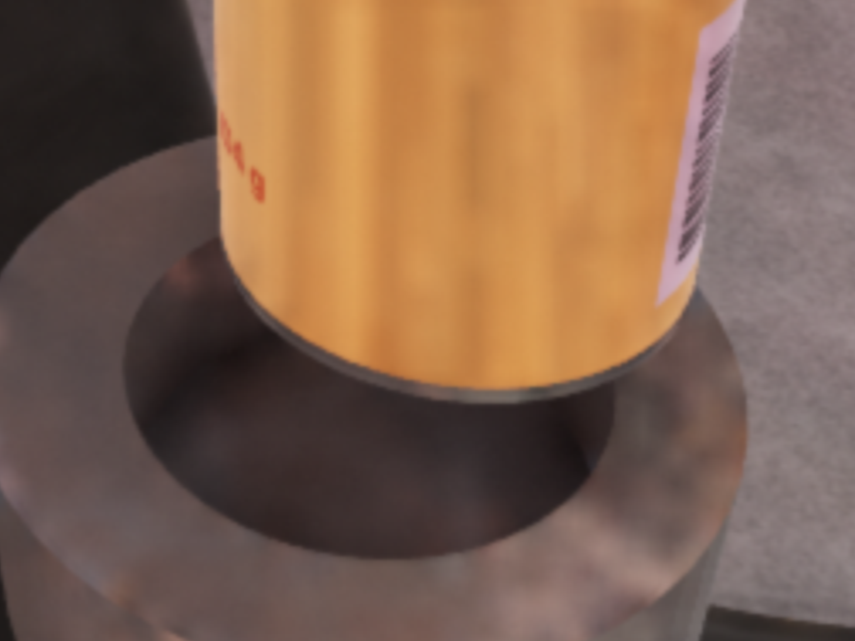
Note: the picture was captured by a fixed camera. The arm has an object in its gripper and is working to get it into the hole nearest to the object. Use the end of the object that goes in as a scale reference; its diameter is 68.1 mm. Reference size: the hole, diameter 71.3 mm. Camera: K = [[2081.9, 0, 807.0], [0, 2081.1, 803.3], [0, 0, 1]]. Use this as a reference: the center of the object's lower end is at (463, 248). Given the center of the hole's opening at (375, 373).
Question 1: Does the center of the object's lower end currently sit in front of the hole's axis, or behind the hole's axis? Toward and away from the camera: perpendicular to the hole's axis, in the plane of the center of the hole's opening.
Behind
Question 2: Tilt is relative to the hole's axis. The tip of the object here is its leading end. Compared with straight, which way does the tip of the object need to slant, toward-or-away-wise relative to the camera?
Away from the camera
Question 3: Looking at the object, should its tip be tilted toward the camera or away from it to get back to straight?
away
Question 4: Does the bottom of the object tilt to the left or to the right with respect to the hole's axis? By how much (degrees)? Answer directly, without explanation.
Right, 0.7°
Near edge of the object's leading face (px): (455, 403)
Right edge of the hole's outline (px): (615, 399)
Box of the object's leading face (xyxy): [221, 110, 694, 405]
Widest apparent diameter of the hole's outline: 493 px
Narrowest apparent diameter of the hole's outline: 347 px
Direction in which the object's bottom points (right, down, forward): [-0.19, 0.62, 0.76]
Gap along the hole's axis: 17.3 mm
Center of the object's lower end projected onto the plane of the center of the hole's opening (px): (455, 335)
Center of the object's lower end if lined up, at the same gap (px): (380, 286)
